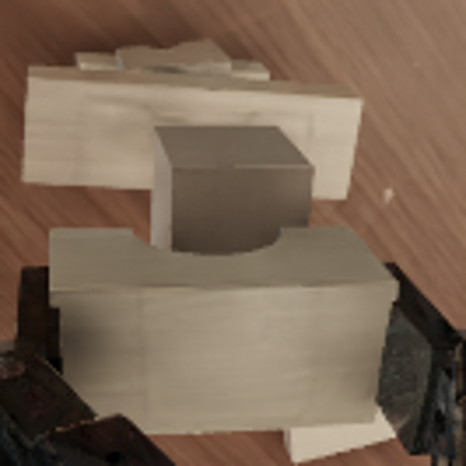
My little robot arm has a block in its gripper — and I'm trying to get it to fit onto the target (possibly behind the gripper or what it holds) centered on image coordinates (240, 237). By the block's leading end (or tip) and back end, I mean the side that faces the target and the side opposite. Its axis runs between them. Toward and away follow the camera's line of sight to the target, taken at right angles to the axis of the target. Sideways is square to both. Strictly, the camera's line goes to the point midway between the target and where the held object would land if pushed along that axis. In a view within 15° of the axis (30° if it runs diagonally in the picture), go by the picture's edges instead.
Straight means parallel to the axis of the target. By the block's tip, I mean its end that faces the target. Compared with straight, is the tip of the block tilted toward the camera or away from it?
The tip is tilted 3° away from the camera.

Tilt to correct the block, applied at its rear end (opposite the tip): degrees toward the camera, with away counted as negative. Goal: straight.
-3°

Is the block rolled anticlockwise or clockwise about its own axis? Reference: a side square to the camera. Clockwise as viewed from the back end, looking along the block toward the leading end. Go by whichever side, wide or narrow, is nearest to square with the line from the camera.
clockwise

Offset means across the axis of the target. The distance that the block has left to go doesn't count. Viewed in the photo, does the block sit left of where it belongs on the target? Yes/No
Yes

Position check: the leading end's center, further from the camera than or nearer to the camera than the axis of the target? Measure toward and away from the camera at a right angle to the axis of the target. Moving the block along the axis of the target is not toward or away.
further
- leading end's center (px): (200, 294)
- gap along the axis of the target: 2.5 mm
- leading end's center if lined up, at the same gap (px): (243, 242)
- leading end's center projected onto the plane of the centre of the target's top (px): (198, 288)
